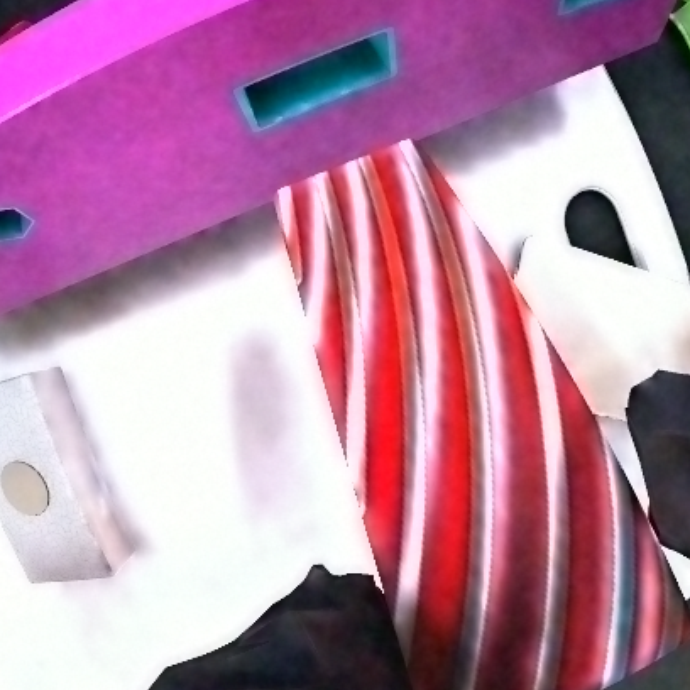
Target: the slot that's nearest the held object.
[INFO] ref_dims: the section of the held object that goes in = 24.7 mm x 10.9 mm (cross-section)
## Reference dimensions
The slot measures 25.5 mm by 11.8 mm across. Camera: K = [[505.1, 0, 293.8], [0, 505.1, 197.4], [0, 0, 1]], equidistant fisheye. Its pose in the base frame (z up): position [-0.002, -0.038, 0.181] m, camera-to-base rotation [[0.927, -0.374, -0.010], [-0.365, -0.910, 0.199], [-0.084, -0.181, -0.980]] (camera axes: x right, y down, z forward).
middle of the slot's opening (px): (320, 81)
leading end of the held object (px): (351, 187)
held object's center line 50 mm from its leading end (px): (480, 478)
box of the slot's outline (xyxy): [240, 30, 390, 128]
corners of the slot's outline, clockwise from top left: (240, 89), (386, 30), (390, 75), (259, 128)
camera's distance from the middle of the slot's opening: 8.6 cm
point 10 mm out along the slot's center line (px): (343, 125)
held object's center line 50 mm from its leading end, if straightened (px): (480, 482)
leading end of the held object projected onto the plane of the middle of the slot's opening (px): (315, 112)
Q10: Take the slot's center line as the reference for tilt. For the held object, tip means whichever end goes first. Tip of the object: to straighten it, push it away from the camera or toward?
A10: Toward
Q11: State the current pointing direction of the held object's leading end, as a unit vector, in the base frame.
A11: [0.04, 0.78, -0.62]
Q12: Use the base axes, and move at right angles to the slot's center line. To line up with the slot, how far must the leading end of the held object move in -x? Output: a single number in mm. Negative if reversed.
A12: -2
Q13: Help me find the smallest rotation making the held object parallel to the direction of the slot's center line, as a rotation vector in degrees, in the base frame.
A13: [22, 1, 2]
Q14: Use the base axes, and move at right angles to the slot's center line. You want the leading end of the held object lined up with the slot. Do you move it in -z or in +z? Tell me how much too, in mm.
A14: +z, 7 mm
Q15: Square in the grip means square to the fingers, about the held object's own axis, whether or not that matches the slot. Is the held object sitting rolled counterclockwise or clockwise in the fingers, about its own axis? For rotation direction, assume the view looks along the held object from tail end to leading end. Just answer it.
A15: clockwise
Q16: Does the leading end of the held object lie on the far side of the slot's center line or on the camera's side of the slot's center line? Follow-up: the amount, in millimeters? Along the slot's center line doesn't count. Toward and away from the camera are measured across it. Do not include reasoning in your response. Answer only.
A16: far side, 7 mm
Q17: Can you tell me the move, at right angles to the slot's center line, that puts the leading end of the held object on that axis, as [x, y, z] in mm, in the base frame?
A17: [2.1, 2.2, 7.4]
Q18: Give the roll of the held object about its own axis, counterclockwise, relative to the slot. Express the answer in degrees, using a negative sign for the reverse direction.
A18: 0
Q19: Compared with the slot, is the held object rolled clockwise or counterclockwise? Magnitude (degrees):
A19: 0°
